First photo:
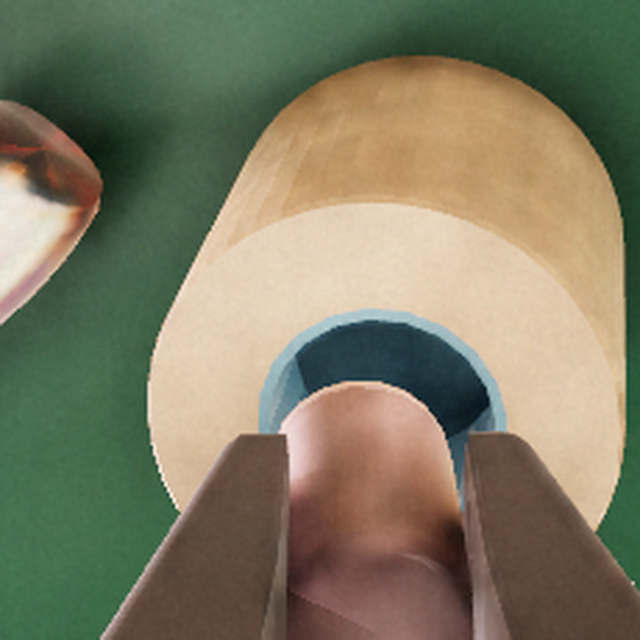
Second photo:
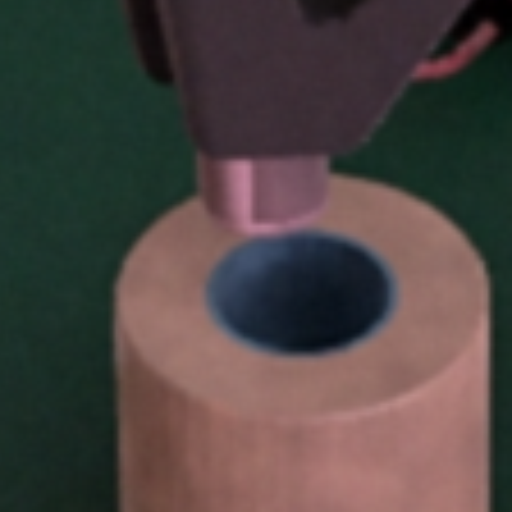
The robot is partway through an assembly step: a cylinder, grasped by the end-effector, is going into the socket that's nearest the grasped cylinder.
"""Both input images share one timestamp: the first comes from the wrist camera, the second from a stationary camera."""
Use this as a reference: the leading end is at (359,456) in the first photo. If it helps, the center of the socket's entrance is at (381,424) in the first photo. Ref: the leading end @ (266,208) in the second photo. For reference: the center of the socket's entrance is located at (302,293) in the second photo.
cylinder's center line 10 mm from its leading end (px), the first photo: (366,542)
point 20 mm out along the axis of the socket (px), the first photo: (343,586)
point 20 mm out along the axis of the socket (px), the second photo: (299,112)
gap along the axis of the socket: 10.5 mm
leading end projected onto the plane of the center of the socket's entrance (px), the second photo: (267,303)
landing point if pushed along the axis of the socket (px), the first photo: (378,380)
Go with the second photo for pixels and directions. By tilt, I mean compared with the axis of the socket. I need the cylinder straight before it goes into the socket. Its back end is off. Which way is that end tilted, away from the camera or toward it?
Away from the camera.
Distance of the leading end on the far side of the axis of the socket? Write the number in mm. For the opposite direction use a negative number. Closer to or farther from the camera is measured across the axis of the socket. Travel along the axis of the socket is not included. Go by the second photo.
-1.3
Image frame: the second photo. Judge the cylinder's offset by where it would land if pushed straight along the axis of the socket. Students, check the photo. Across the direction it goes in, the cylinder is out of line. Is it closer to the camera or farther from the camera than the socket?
Closer
